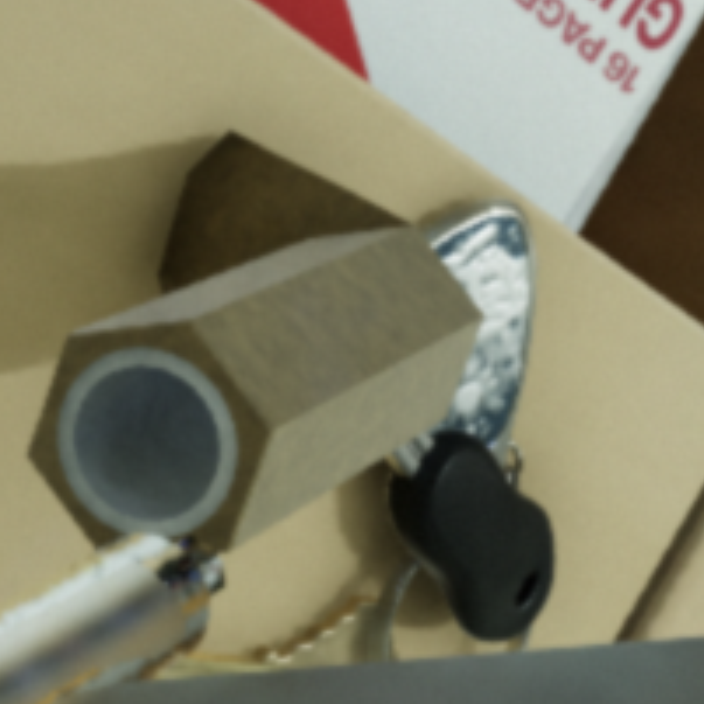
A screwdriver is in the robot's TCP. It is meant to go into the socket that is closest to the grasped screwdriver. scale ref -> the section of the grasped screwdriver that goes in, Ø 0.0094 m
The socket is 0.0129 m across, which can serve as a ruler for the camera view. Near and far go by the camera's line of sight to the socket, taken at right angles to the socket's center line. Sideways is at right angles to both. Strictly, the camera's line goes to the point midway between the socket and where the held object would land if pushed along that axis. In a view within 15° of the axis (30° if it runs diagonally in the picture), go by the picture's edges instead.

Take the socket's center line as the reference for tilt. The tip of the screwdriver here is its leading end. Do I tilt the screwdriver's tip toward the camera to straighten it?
No.
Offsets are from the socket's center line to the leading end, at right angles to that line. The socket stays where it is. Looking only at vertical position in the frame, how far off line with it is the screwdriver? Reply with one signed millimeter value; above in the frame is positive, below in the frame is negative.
-10 mm
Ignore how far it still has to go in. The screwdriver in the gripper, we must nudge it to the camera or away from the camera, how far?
Away from the camera, 13 mm.
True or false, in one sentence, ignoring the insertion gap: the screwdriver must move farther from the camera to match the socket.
True, it must move farther from the camera.
